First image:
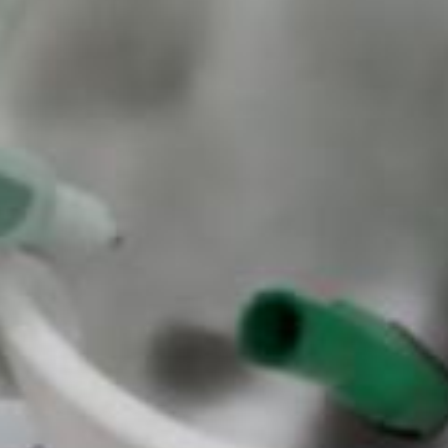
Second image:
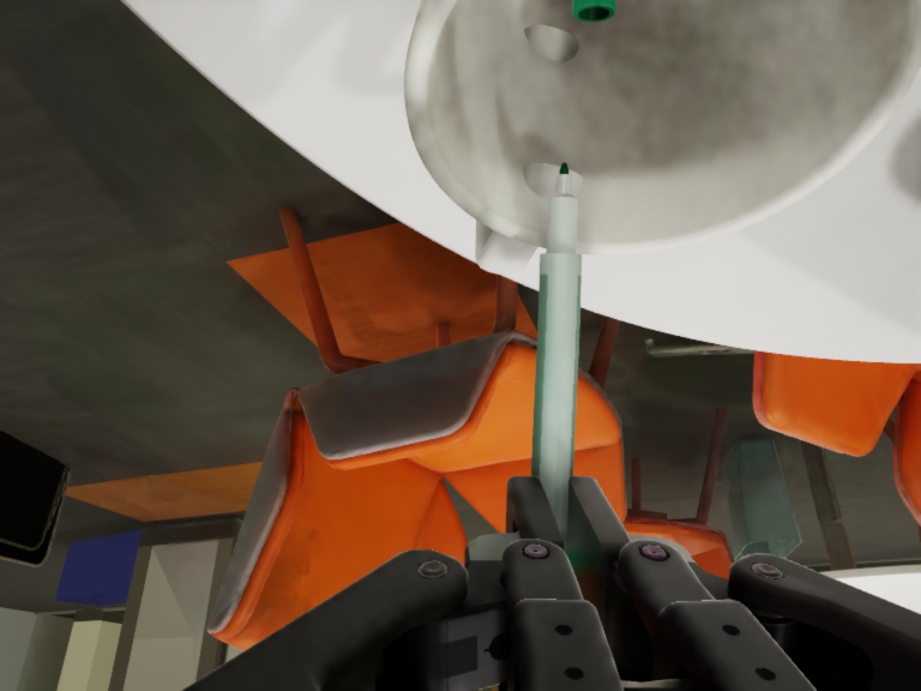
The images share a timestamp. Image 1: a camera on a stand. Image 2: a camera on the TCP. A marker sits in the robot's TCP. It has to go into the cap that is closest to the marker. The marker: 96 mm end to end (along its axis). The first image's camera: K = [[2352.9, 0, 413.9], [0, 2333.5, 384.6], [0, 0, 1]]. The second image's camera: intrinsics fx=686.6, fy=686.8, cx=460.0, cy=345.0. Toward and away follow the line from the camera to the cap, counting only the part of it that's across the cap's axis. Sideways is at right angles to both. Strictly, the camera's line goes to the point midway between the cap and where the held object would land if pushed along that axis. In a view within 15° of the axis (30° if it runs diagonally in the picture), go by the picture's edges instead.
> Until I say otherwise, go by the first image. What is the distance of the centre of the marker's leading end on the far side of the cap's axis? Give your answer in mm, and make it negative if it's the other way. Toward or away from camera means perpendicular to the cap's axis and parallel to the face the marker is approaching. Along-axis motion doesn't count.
5
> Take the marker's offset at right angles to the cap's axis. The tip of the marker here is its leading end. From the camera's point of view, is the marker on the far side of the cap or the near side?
The far side
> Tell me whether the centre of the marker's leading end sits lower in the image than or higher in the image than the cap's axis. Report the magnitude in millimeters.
Higher, 3 mm
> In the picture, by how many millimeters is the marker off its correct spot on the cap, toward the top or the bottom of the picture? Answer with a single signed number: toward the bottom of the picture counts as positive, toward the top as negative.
-3 mm
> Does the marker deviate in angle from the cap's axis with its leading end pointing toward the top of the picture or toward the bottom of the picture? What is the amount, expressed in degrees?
0 degrees
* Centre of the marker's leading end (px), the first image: (116, 240)
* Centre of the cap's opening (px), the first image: (273, 327)
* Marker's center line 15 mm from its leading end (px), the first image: (48, 213)
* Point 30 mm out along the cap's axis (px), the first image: (163, 285)
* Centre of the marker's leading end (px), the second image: (564, 162)
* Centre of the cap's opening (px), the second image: (593, 13)
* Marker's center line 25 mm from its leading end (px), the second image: (560, 269)
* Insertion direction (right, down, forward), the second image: [0.02, -1.00, -0.06]
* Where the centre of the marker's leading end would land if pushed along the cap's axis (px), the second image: (569, 12)
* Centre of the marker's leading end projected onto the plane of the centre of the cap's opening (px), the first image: (245, 293)
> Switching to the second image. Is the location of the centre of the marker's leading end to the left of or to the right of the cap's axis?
Left
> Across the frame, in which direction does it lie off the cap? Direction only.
left
